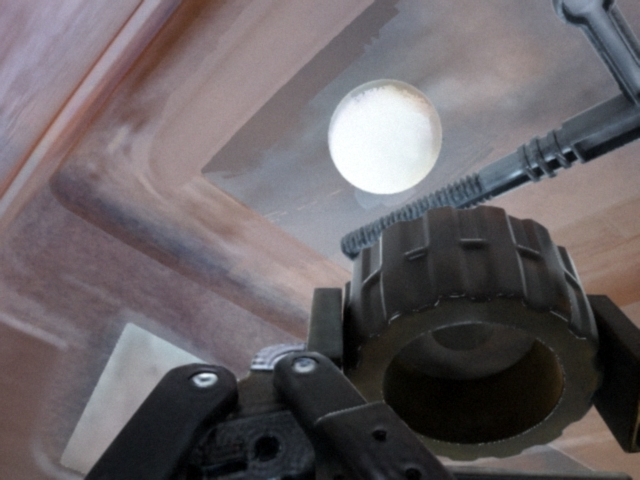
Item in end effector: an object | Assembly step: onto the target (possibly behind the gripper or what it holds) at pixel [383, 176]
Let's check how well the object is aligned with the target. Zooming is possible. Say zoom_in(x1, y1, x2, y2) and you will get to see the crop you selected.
zoom_in(280, 120, 640, 480)
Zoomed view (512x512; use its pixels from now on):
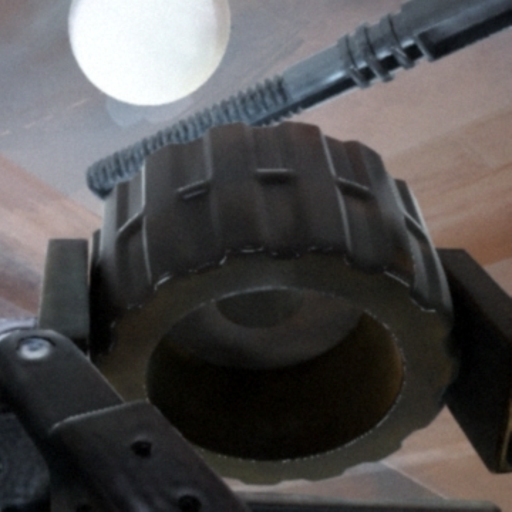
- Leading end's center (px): (252, 253)
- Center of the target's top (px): (147, 79)
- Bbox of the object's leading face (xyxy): [91, 117, 421, 362]
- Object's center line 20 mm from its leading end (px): (263, 329)
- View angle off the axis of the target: 44 deg
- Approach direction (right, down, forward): [0.08, -0.76, 0.64]
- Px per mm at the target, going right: 4.7
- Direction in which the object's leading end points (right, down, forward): [0.08, -0.58, 0.81]
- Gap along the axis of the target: 40 mm
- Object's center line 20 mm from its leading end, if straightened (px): (259, 346)
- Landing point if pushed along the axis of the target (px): (240, 104)

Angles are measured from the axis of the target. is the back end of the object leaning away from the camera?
no

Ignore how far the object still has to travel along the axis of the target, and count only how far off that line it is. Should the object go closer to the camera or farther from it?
Closer

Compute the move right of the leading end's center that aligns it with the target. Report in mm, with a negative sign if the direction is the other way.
-20

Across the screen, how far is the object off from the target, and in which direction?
20 mm to the right

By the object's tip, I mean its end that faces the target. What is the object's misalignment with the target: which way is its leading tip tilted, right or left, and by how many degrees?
Left, 2 degrees

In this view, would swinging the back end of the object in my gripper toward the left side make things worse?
No
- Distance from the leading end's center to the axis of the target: 22 mm
